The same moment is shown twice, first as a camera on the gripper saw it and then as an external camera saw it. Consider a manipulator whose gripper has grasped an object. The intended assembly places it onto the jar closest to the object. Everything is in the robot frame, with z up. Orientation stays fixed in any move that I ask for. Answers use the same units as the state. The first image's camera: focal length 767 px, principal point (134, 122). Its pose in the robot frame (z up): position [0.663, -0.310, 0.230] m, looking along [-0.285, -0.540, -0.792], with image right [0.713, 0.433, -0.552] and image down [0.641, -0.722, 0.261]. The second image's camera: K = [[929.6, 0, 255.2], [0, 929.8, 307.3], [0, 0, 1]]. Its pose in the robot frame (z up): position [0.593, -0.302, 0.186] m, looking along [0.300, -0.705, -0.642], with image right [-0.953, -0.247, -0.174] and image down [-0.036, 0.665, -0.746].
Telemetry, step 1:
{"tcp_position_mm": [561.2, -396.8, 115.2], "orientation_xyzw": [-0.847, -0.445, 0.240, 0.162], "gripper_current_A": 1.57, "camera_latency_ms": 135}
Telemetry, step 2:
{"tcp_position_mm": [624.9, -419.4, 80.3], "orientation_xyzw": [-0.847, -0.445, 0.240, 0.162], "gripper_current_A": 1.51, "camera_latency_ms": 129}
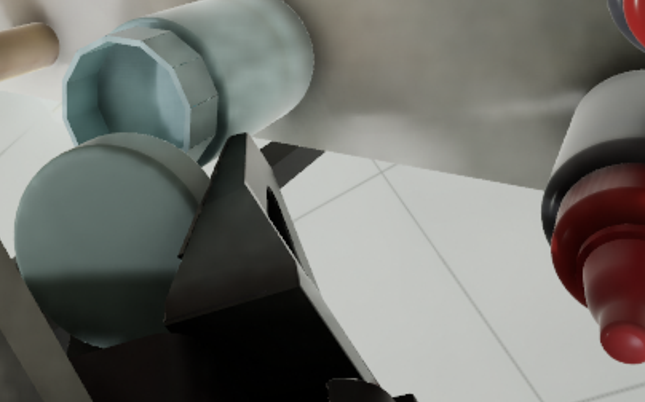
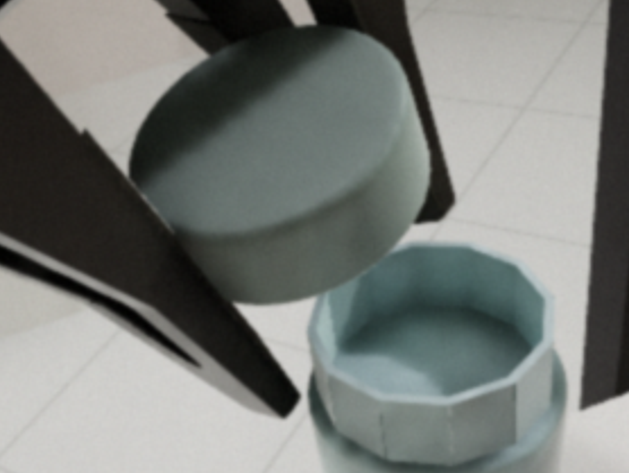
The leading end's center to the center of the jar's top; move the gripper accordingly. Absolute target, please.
[604.2, -408.8, 66.8]
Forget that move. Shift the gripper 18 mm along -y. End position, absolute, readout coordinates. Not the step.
[624.9, -437.4, 80.3]
